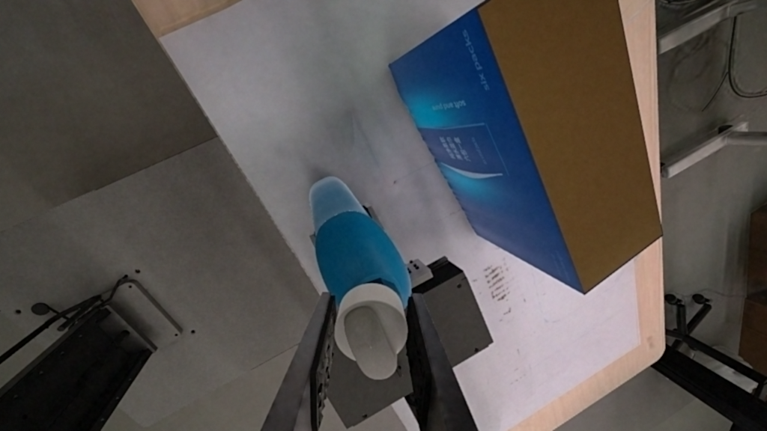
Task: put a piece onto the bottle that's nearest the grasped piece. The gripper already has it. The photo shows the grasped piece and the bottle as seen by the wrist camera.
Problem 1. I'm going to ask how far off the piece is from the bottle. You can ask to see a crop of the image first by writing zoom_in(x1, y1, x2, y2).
zoom_in(290, 210, 450, 370)
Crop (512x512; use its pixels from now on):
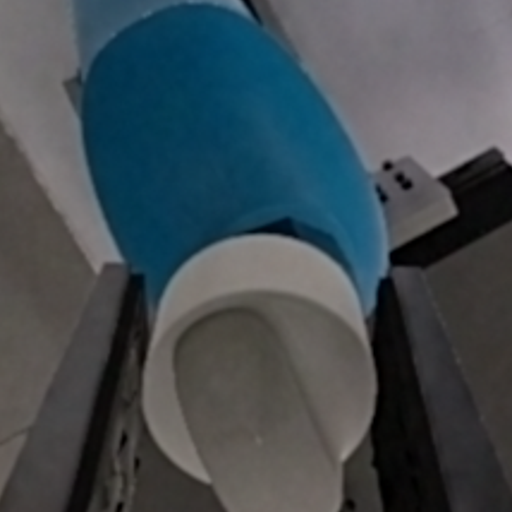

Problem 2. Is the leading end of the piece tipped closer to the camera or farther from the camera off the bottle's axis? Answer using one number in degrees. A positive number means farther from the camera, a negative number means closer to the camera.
6

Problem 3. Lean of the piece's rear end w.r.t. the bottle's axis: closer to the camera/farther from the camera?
closer

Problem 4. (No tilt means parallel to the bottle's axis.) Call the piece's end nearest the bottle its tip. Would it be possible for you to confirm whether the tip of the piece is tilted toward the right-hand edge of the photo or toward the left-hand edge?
It is tilted toward the right-hand edge.

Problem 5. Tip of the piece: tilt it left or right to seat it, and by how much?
Left by 12°

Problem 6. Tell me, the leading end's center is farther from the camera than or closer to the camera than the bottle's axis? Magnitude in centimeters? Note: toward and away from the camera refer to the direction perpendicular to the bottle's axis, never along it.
closer, 1.4 cm

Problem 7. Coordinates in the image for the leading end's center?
(260, 327)

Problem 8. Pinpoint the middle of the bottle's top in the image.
(295, 319)

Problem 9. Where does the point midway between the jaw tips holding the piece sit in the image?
(260, 345)

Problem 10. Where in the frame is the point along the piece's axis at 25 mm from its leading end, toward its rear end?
(259, 445)

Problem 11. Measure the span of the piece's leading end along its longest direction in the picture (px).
205 px

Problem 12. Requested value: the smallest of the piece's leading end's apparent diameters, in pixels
178 px

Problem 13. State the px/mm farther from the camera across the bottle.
4.7

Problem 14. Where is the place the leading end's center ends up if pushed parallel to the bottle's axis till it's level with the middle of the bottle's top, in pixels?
(239, 271)

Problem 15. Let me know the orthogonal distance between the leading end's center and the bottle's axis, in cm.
1.5 cm
